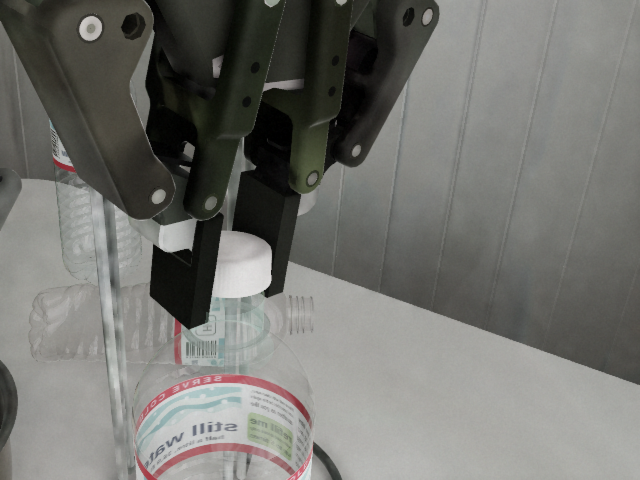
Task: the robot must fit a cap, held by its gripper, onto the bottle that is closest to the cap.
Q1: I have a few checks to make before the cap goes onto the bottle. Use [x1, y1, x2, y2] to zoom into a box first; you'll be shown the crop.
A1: [140, 180, 310, 350]
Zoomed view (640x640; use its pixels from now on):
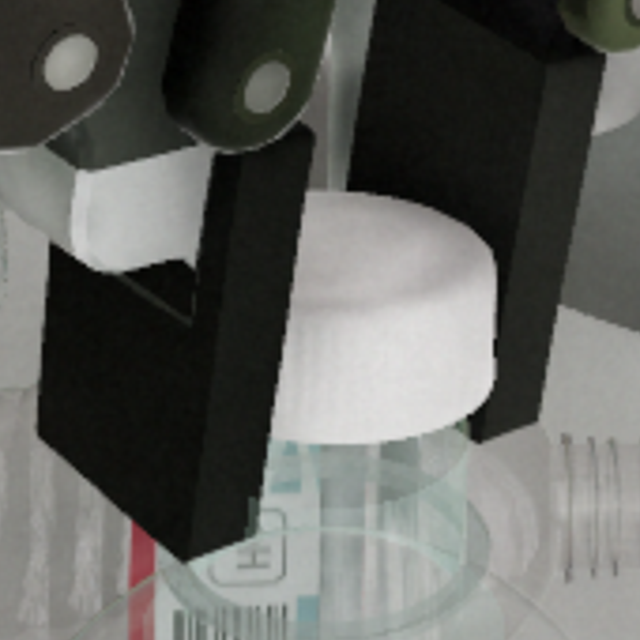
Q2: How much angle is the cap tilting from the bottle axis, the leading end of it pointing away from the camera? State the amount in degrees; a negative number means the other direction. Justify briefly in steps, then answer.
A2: If it were straight, the cap would be seen about 59° from end-on
It's seen about 64° from end-on
Its tail end leans 64 - 59 = 5° farther from the camera, so its leading end points closer to the camera
=> -5
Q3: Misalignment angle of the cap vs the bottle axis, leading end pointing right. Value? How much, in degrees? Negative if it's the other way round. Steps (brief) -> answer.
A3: Leading end at (330, 369)
10 mm back along its center line: (335, 261)
If it were straight, that would be at (333, 265)
The difference has a component of 1.8 px right
At about 12.12 px/mm, that's 1.8 / 12.12 = 0.1 mm
Its tail end leans asin(0.1 / 10) = 1° that way, so its leading end points left
=> -1
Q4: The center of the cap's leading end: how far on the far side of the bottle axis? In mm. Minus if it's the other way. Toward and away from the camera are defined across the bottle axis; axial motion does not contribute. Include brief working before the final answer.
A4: Leading end at (330, 369), bottle at (325, 539)
Gap along the axis ≈ 14.5 mm
Pushed straight on, it lands at (327, 512)
Its miss has a component of 26.8 px farther from the camera
Scale that way ≈ 6.53 px/mm
Offset = 26.8 / 6.53 = 4.1 mm
=> 4.1
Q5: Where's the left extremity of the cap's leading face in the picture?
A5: (165, 364)
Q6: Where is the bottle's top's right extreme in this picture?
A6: (492, 540)
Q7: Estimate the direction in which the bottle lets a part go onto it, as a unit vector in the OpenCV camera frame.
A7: [-0.08, 0.88, 0.46]
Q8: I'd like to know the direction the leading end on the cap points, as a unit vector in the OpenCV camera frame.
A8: [-0.08, 0.92, 0.38]
